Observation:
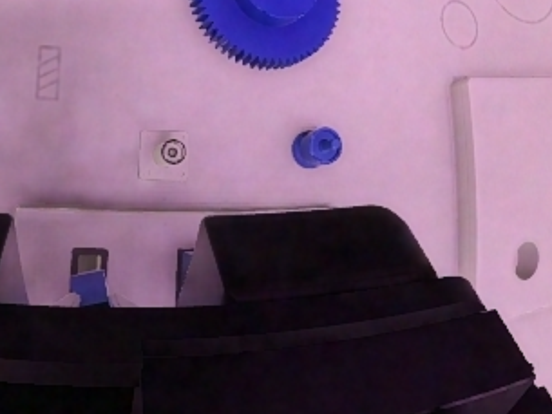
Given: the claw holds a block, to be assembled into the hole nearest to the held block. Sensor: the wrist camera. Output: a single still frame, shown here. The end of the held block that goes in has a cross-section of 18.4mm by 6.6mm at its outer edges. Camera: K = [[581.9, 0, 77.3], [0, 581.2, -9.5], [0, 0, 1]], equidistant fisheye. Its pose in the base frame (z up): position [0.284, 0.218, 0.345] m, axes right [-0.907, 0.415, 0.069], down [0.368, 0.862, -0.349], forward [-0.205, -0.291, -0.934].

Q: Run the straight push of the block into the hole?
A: No. Swing the block's rear end 5 deg right and 3 deg up in the image, pivoting on its leading end. Turn it 14 deg clockwise, as seen from its rear end. Shift the block 2.6 mm up in the image. Then push it straight in.

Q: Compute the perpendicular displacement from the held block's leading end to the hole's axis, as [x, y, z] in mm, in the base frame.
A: [-0.9, -2.4, 0.0]

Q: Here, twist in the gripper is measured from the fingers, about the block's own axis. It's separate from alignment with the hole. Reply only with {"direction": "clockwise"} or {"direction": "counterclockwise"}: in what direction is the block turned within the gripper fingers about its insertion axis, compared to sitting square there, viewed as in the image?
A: {"direction": "counterclockwise"}

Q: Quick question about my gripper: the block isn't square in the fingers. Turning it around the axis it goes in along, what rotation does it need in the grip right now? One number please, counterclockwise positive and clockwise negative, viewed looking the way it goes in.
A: -13°

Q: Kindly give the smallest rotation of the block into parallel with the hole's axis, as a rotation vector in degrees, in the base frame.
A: [1, -6, 0]

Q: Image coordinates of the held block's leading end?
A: (94, 299)

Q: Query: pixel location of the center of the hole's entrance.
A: (88, 283)

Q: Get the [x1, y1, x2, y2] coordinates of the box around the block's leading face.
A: [77, 269, 111, 329]

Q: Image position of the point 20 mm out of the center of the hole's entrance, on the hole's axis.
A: (94, 292)

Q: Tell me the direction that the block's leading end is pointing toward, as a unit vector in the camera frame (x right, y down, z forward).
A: [0.02, 0.30, 0.95]

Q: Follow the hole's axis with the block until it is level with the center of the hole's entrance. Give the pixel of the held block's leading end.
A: (89, 290)
